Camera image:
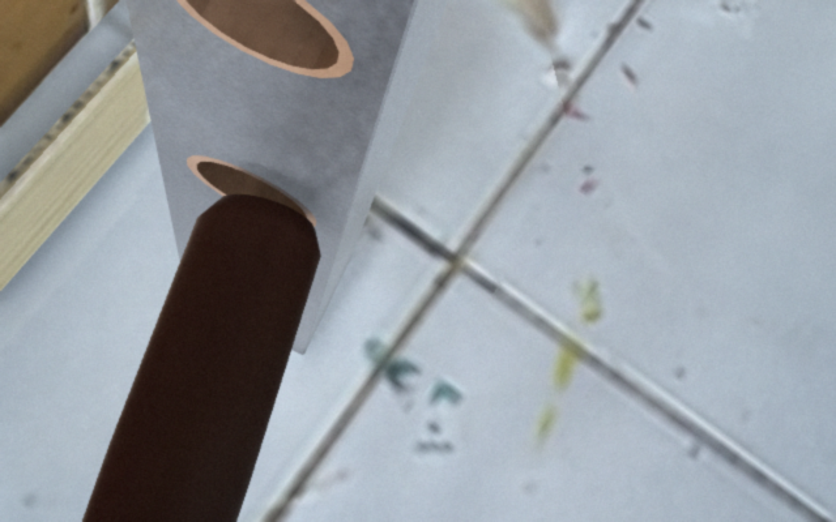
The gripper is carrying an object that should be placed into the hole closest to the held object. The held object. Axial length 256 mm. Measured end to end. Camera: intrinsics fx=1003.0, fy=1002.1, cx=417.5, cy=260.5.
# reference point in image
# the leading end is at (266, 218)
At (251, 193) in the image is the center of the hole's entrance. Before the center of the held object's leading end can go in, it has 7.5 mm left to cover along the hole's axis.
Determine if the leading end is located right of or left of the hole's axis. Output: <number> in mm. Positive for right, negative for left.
5.0
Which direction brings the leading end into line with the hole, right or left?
left
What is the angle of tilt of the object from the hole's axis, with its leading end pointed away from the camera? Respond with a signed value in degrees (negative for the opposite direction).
11
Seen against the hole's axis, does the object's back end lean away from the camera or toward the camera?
toward
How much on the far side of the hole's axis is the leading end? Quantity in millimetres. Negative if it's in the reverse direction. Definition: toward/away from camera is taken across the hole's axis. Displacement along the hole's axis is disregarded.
-13.2
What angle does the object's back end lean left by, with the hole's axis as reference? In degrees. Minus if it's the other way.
-7
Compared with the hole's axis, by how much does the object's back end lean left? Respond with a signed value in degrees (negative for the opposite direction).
-7
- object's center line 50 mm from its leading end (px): (182, 459)
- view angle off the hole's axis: 72°
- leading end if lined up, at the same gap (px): (235, 223)
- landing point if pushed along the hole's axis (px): (283, 186)
